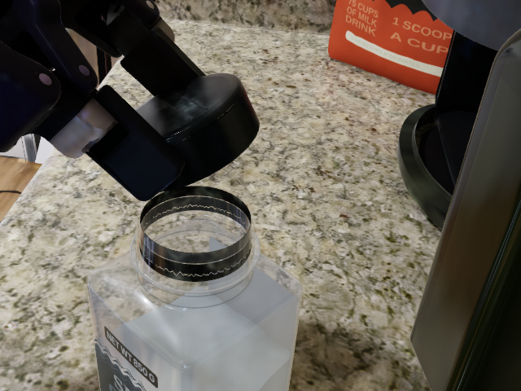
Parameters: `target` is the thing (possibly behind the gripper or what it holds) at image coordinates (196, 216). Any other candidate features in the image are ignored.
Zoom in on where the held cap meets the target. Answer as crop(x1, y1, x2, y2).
crop(90, 70, 310, 290)
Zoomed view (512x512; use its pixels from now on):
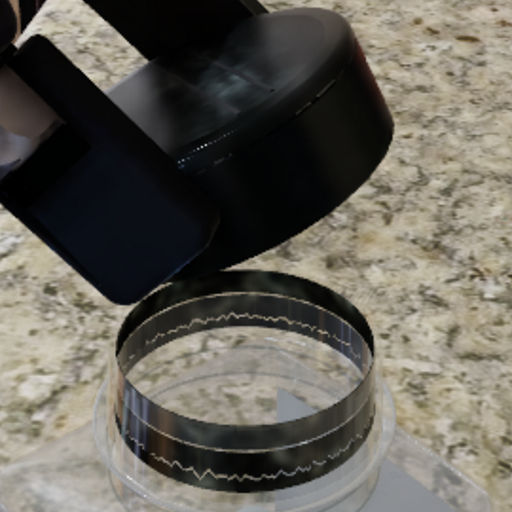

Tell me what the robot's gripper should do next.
Tilt the held cap's tail end 26° to the right and 7° nearer to the camera, pivoting on its leading end. Move the held cap 0.23 cm nearer to the camera. Then guide it straight on.
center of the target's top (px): (246, 341)
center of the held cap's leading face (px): (245, 188)
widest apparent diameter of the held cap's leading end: 327 px
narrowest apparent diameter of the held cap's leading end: 123 px
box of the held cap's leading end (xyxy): [99, 100, 396, 286]
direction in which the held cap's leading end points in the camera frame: [0.39, 0.79, 0.47]
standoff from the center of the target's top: 3.06 cm
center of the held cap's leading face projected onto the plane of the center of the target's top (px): (244, 334)
